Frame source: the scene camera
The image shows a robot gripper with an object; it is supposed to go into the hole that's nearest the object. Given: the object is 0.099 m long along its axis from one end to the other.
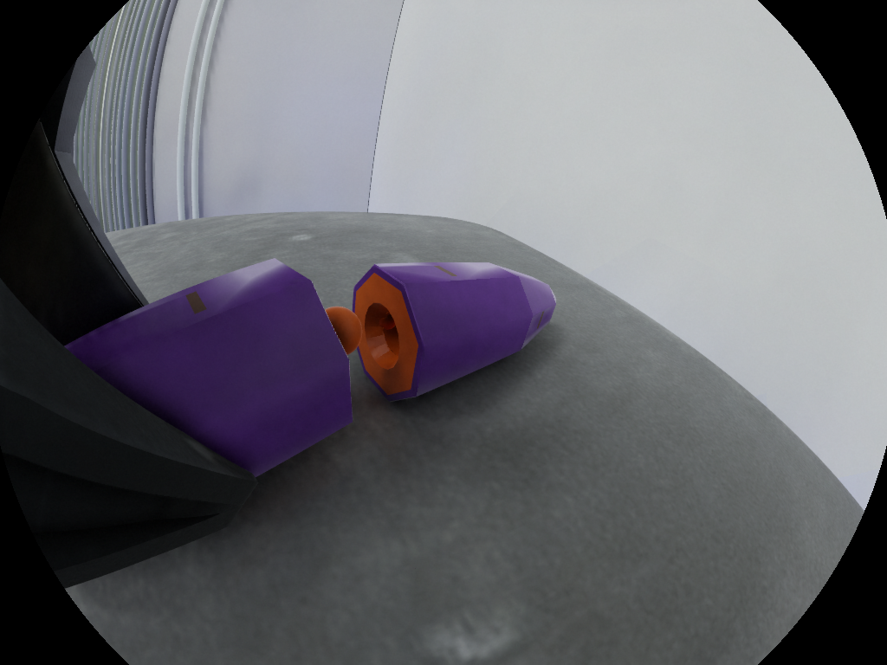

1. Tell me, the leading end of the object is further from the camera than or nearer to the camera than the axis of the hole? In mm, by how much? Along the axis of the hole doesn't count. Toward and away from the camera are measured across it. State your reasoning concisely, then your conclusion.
Leading end at [356, 323], hole at [380, 336]
Gap along the axis ≈ 8.6 mm
Pushed straight in, it lands at [388, 317]
Its miss has a component of 11.7 px nearer to the camera
Scale that way ≈ 1.95 px/mm
Offset = 11.7 / 1.95 = 6.0 mm
Final answer: Nearer, 6.0 mm
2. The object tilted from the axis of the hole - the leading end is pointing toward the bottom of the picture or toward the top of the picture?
Up
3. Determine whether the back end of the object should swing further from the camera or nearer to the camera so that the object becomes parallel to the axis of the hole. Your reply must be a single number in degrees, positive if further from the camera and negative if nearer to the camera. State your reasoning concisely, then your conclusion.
If it were straight, the object would be seen about 66° from end-on
It's seen about 58° from end-on
Its back end leans 66 - 58 = 8° nearer to the camera, so its leading end points further from the camera
Final answer: +8
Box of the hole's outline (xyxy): [365, 304, 398, 367]
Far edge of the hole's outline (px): [367, 338]
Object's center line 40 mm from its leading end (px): [186, 400]
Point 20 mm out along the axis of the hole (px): [306, 353]
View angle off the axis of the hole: 62°
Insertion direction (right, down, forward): [0.75, -0.20, 0.63]
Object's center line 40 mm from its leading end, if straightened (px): [177, 363]
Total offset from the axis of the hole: 7.3 mm
